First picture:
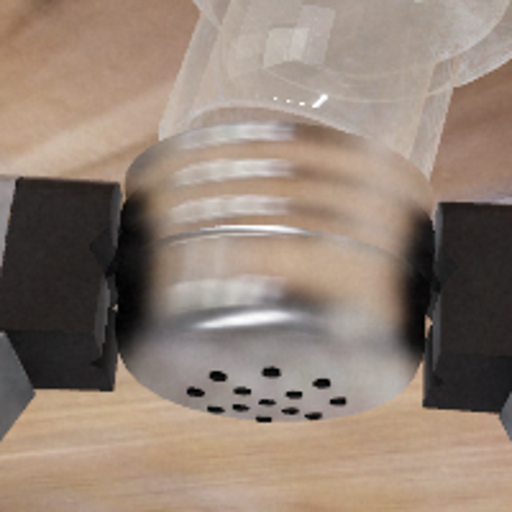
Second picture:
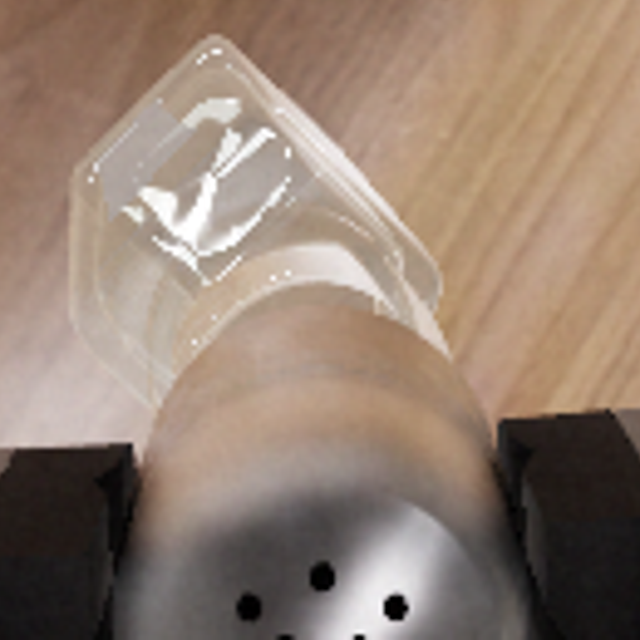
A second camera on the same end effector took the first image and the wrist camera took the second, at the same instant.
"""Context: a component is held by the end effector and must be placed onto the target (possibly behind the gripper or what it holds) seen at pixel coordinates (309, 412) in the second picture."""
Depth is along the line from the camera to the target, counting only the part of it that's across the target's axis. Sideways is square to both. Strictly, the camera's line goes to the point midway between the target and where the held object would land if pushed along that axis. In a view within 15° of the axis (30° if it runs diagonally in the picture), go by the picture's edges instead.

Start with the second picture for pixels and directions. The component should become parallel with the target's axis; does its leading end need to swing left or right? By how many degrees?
left, 12°
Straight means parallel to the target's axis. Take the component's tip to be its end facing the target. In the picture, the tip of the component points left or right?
right
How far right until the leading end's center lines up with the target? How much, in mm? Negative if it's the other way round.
1.4
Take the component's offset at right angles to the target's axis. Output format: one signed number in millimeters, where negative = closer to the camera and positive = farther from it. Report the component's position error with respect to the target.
3.3
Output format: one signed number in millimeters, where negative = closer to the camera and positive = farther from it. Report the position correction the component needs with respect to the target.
-3.3
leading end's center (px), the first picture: (279, 199)
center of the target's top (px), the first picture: (290, 171)
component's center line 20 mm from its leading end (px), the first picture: (268, 378)
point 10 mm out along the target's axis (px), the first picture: (265, 250)
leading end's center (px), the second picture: (320, 481)
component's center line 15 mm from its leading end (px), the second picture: (321, 603)
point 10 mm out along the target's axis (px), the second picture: (333, 471)
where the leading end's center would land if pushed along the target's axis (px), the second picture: (308, 448)
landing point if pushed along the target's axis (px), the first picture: (293, 156)
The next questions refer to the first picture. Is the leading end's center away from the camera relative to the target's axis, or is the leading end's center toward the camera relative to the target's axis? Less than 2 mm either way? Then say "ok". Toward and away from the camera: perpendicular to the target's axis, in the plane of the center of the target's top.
toward
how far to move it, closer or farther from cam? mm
farther, 3.6 mm
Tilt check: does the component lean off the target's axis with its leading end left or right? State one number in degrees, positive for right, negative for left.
-12
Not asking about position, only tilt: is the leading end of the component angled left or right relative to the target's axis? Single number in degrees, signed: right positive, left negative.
-12
